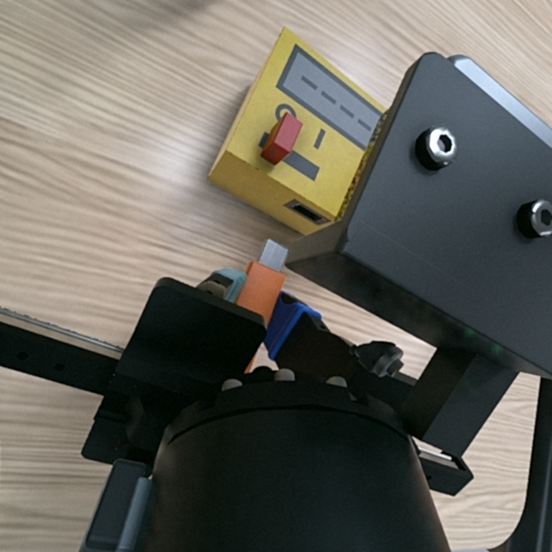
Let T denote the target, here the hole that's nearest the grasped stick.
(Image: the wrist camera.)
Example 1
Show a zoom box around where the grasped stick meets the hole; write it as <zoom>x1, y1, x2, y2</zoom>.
<zoom>150, 130, 350, 330</zoom>
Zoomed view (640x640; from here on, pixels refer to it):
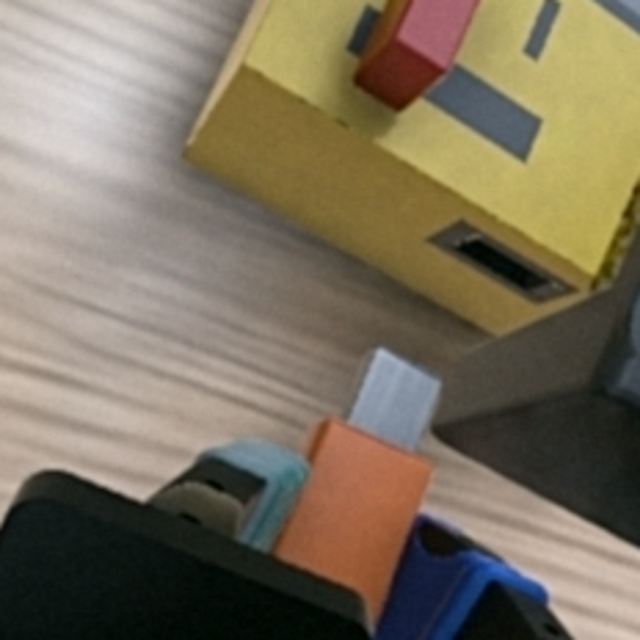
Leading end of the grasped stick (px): (406, 361)
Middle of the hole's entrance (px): (501, 264)
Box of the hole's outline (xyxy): [454, 238, 548, 289]
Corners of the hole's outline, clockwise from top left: (454, 248), (475, 238), (548, 281), (525, 289)
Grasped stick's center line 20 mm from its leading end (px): (361, 475)
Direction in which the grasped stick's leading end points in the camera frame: [0.36, -0.92, 0.18]
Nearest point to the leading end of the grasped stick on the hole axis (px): (453, 383)
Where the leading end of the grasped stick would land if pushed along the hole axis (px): (455, 243)
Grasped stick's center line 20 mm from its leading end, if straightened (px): (359, 475)
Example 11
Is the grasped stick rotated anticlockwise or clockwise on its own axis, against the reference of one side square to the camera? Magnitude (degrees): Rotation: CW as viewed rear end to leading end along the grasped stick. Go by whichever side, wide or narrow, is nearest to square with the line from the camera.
15.5 deg clockwise
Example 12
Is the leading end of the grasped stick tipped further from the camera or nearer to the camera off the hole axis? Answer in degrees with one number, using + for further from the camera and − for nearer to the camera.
+0.6
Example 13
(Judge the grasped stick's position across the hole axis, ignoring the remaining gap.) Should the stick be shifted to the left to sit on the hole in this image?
No
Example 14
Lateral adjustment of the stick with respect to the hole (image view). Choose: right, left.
Right
